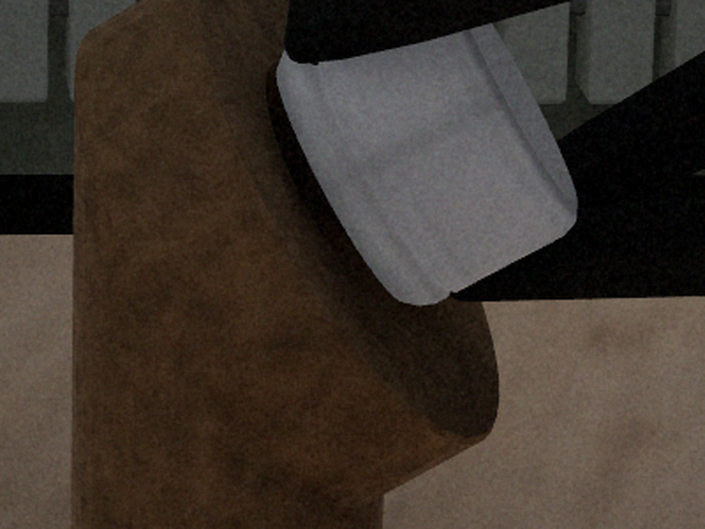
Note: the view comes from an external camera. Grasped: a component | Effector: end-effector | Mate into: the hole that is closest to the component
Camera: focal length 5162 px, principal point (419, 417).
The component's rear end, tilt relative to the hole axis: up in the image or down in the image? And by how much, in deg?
1° down

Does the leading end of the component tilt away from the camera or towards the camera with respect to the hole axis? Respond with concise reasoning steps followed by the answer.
If it were straight, the component would be seen about 73° from end-on
It's seen about 82° from end-on
Its rear end leans 82 - 73 = 9° away from the camera, so its leading end points towards the camera
Final answer: towards

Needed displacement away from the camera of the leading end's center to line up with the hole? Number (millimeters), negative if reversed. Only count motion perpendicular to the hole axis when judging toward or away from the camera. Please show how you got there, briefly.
Leading end at (340, 184), hole at (353, 196)
Gap along the axis ≈ 2.3 mm
Pushed straight in, it lands at (323, 195)
Its miss has a component of 25.3 px towards the camera
Scale that way ≈ 2.62 px/mm
Offset = 25.3 / 2.62 = 9.7 mm
Final answer: 9.7

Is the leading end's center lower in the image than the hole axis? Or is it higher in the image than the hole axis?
higher
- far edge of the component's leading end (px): (358, 174)
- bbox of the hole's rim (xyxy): [265, 60, 438, 334]
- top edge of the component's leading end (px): (272, 58)
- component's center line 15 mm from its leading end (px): (461, 120)
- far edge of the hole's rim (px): (390, 175)
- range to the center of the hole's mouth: 57.3 cm
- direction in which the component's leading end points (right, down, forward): [-0.87, 0.46, 0.15]
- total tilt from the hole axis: 9°
